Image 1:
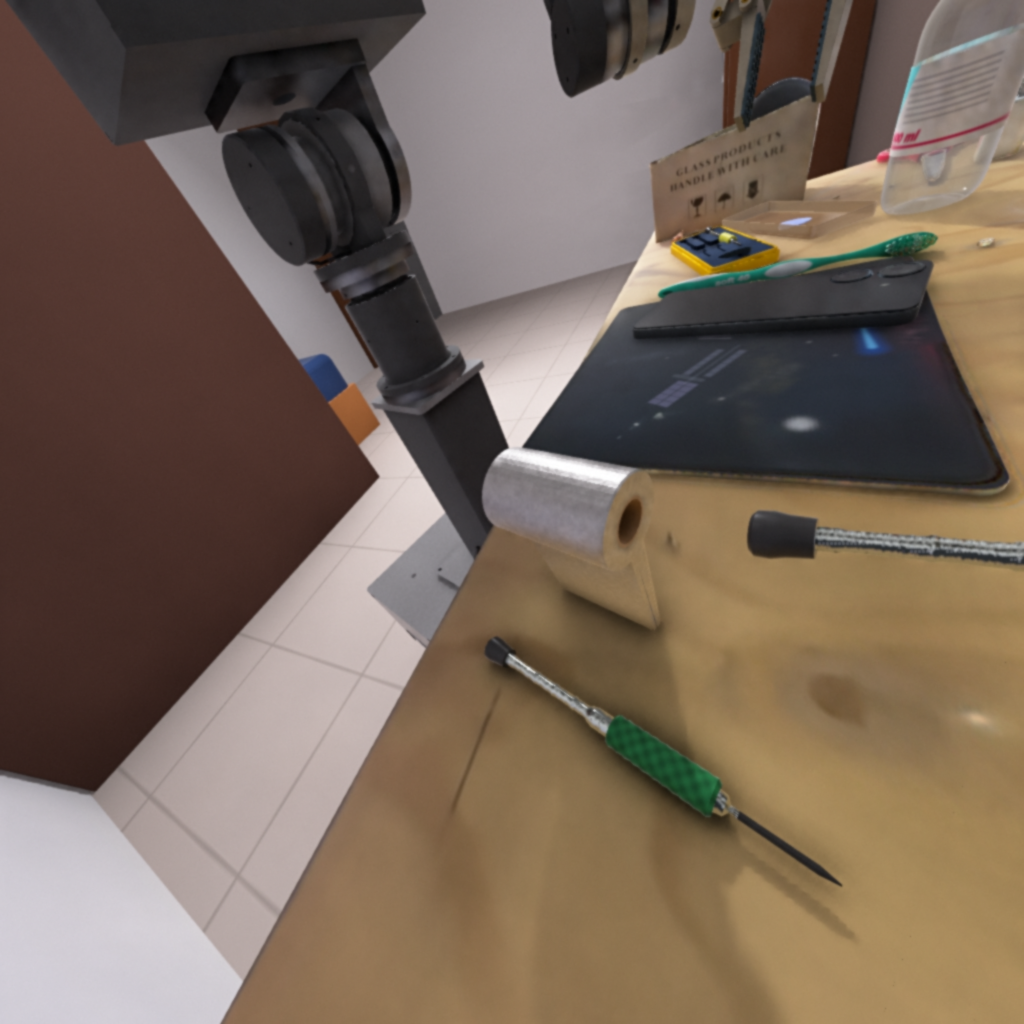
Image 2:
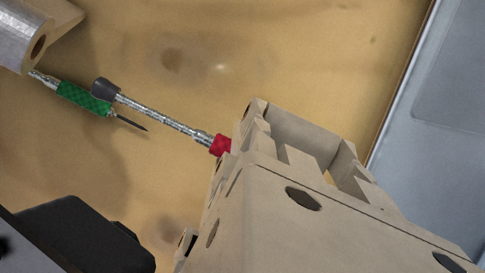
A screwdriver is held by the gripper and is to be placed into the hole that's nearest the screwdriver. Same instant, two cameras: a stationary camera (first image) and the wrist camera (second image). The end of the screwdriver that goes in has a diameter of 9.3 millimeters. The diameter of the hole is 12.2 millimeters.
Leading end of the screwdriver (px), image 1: [752, 533]
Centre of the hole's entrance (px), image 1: [630, 521]
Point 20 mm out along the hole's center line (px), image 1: [712, 545]
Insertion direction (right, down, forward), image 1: [-0.72, -0.25, 0.64]
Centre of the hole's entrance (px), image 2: [38, 47]
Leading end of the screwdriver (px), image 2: [94, 85]
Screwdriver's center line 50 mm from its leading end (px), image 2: [204, 138]
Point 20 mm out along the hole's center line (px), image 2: [83, 71]
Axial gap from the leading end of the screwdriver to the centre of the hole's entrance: 27.3 mm
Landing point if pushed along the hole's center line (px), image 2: [30, 51]
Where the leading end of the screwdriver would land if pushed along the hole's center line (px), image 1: [625, 501]
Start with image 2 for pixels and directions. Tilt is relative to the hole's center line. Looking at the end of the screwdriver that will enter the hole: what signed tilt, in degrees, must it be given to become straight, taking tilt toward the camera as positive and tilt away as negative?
10.8°
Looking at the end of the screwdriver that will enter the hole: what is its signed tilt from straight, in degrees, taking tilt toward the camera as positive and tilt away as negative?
-10.8°
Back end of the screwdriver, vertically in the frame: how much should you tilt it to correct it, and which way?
1.9°, down
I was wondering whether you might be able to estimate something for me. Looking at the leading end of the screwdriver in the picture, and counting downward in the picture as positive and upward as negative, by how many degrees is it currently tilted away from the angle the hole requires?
+1.9°
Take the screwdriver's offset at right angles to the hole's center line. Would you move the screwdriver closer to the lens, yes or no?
No
